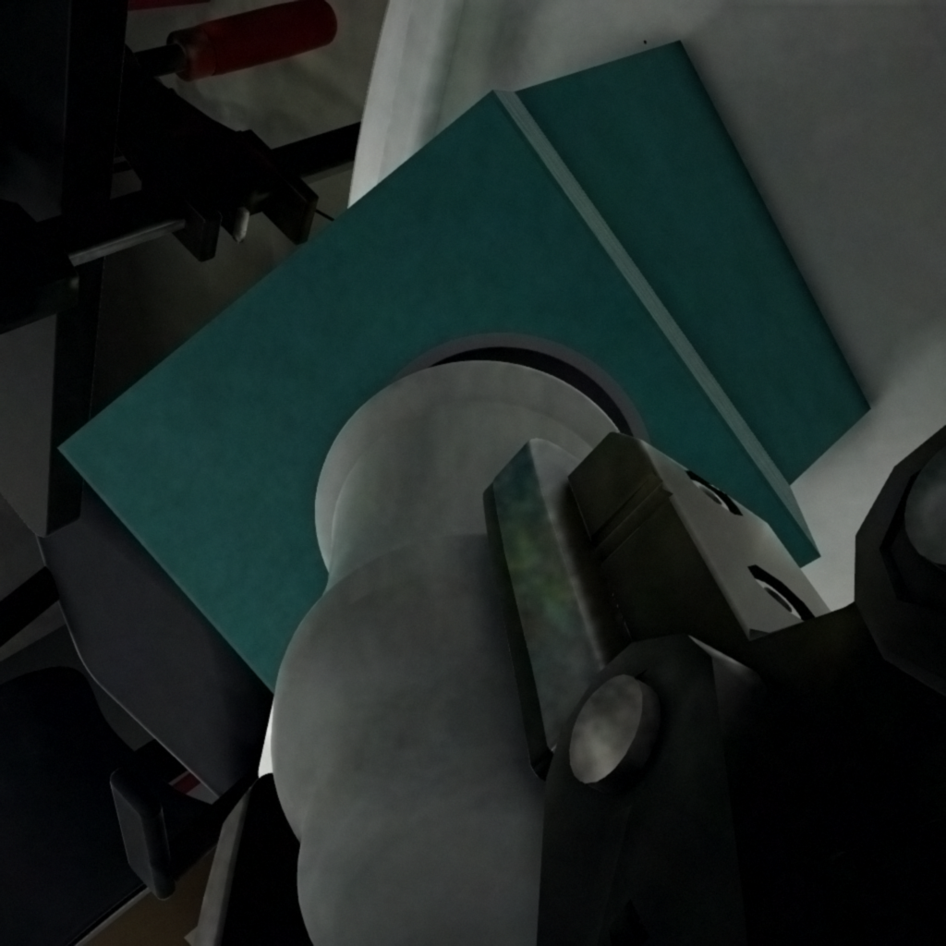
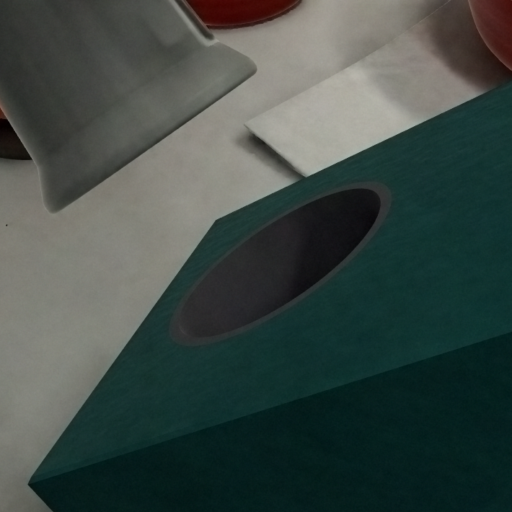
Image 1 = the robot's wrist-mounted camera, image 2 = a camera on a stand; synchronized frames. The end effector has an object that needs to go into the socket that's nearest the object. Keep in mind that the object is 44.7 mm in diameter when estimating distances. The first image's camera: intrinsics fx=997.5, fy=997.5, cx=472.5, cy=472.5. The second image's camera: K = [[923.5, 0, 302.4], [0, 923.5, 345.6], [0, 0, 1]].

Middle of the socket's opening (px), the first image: (503, 479)
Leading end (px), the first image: (479, 515)
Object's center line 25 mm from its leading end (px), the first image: (480, 608)
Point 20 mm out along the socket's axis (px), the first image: (489, 526)
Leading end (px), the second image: (155, 143)
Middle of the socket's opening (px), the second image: (276, 259)
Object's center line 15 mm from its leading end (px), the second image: (103, 70)
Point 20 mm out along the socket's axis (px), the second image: (218, 174)
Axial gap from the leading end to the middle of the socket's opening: 31.2 mm
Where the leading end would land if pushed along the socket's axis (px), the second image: (252, 280)
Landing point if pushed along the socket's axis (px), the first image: (504, 443)
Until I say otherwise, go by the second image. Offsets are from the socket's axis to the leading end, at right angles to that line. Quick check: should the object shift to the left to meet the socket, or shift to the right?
It should shift to the right.
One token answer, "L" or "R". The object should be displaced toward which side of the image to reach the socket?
R
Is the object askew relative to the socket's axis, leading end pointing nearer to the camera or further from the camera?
Nearer
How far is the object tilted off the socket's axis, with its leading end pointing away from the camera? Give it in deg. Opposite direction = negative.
-8
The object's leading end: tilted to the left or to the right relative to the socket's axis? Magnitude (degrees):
0°
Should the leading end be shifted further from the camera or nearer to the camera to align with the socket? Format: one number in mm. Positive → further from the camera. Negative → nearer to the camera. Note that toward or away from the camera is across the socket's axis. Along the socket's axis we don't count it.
+2.1
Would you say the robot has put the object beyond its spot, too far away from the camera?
No
